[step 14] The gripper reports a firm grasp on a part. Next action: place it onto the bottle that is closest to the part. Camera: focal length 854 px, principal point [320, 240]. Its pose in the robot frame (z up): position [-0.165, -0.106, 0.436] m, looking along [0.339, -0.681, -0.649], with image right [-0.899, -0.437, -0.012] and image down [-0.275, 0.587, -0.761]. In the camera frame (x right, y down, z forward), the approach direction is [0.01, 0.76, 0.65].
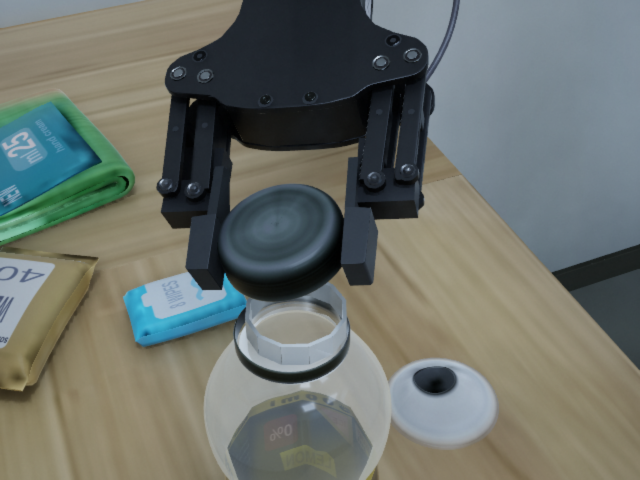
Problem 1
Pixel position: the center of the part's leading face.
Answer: [287, 252]

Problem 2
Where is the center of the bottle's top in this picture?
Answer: [295, 309]

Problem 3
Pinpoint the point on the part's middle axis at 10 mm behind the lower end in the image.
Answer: [278, 230]

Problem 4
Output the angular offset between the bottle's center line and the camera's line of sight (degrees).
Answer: 45.0°

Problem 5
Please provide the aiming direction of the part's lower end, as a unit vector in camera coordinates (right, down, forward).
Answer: [0.23, 0.67, 0.71]

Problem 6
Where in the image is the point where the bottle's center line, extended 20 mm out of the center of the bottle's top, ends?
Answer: [293, 266]

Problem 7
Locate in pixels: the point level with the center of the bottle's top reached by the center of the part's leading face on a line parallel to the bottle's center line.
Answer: [290, 313]

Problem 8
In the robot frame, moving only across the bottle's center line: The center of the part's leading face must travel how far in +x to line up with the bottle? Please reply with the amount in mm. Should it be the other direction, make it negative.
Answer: -1

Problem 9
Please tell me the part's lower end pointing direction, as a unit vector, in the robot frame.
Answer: [-0.15, -0.19, -0.97]

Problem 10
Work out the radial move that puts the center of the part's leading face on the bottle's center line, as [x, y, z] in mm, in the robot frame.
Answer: [-1.0, -2.3, 0.0]

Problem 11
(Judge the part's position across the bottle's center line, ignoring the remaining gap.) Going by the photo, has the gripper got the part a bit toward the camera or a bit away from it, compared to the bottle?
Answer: A bit toward the camera, 2 mm.

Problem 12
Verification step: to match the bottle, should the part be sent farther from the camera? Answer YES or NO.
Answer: YES

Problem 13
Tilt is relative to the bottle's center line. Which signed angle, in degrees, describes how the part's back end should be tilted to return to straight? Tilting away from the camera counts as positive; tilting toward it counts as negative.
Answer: +5.2°

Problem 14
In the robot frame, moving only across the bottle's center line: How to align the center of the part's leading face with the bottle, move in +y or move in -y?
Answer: -y

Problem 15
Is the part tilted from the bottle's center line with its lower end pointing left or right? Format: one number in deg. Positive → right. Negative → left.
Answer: +12.8

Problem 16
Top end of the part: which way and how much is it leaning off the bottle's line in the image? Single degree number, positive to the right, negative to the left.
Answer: -12.8°

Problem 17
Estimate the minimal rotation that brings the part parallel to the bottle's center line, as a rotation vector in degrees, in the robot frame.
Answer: [11, -9, 0]

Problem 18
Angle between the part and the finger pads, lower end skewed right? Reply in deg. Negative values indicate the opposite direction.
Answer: +0.8
